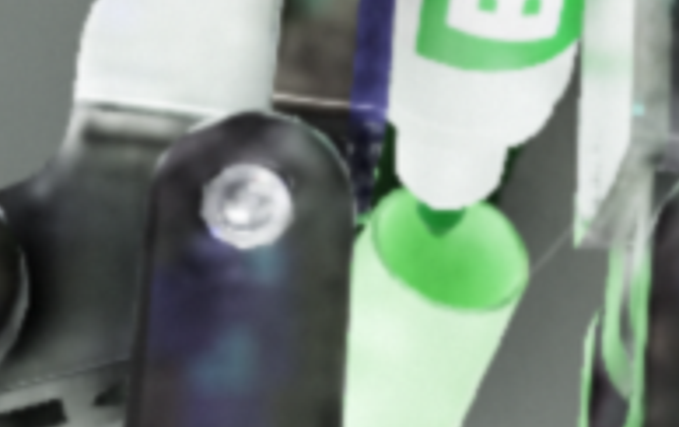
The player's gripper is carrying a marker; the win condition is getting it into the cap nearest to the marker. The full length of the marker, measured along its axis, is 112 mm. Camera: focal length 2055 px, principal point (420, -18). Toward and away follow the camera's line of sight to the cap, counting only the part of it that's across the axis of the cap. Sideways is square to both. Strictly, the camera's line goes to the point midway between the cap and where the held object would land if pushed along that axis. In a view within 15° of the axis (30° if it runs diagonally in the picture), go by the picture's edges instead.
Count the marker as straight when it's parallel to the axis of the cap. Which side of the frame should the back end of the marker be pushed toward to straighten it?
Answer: Right
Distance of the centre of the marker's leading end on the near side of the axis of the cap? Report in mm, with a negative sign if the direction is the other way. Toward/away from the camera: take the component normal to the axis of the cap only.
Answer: 2.0
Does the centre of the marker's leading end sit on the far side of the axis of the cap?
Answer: no
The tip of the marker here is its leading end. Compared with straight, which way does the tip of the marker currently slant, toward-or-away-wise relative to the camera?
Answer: Away from the camera
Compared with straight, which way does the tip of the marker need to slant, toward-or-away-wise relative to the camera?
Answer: Toward the camera
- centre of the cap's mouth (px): (450, 247)
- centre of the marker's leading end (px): (437, 230)
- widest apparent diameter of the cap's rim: 152 px
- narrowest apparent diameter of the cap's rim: 107 px
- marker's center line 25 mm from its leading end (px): (470, 34)
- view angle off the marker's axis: 39°
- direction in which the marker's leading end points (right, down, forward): [-0.10, 0.71, 0.69]
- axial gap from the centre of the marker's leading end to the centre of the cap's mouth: 3.1 mm
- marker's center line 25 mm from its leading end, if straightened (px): (538, 33)
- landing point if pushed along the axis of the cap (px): (426, 252)
